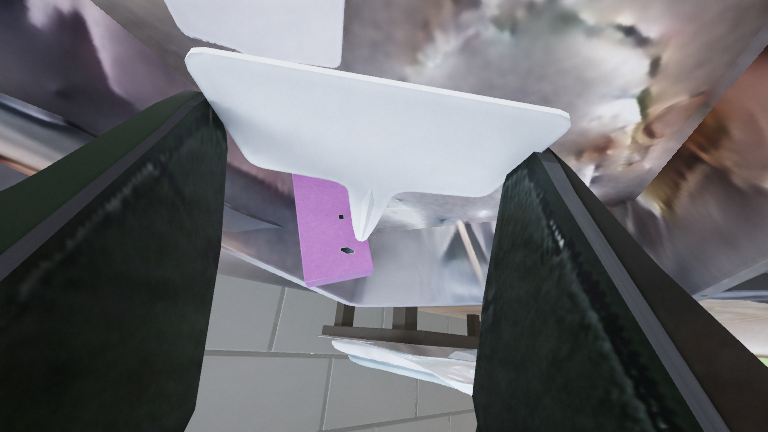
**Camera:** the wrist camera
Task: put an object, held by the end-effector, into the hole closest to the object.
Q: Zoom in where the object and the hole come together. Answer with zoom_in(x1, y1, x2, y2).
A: zoom_in(320, 180, 420, 280)
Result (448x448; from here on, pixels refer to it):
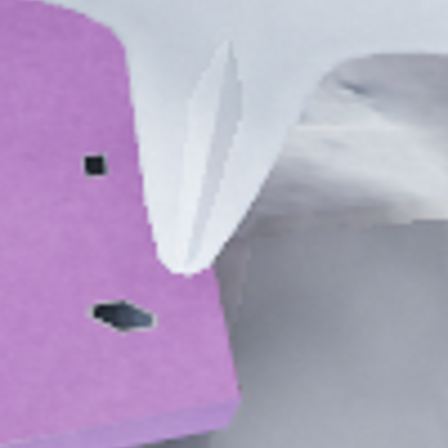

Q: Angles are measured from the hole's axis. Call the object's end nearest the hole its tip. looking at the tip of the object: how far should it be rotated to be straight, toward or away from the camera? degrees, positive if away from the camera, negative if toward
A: -4°

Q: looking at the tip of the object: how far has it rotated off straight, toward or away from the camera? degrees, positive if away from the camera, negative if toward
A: +4°

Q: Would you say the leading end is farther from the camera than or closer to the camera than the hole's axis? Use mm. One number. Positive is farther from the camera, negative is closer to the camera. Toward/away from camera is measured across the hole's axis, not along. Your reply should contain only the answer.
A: -1

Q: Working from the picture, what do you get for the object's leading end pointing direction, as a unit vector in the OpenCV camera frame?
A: [-0.13, 0.33, 0.94]

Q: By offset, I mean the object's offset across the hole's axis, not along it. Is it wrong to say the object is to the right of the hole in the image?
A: No

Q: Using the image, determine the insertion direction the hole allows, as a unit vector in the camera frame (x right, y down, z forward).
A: [-0.14, 0.39, 0.91]

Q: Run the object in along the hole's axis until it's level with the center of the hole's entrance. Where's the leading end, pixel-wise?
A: [170, 326]

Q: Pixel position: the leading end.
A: [182, 269]

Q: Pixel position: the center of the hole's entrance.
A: [122, 315]

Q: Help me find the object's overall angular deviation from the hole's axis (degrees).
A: 4 degrees
